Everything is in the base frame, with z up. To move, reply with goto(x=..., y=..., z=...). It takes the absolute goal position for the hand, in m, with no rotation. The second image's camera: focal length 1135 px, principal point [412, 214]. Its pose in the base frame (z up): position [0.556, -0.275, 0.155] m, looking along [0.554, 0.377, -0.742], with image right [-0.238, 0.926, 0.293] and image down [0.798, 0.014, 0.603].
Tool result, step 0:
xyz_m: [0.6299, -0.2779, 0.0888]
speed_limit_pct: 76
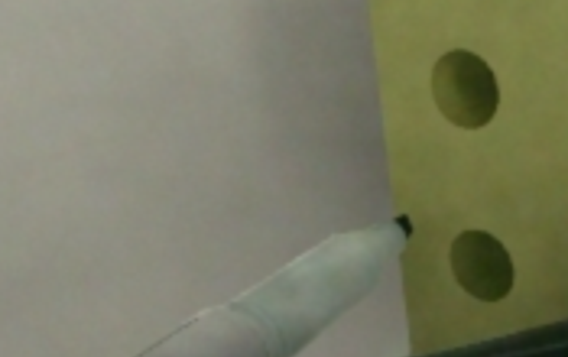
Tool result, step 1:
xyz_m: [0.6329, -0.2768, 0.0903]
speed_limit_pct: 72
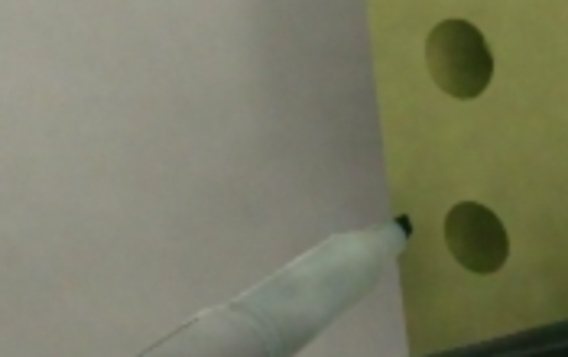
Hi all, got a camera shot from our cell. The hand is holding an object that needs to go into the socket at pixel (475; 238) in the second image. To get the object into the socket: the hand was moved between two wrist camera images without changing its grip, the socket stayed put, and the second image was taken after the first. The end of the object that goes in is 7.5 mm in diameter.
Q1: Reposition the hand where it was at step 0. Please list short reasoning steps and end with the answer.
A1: Now at [0.6329, -0.2768, 0.0903]
Move by [-0.0030, -0.0011, -0.0015]
x: 0.6329 - 0.0030 = 0.6299
y: -0.2768 - 0.0011 = -0.2779
z: 0.0903 - 0.0015 = 0.0888
=> goto(x=0.6299, y=-0.2779, z=0.0888)
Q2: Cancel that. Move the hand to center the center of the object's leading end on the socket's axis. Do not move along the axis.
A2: goto(x=0.6306, y=-0.2721, z=0.0971)
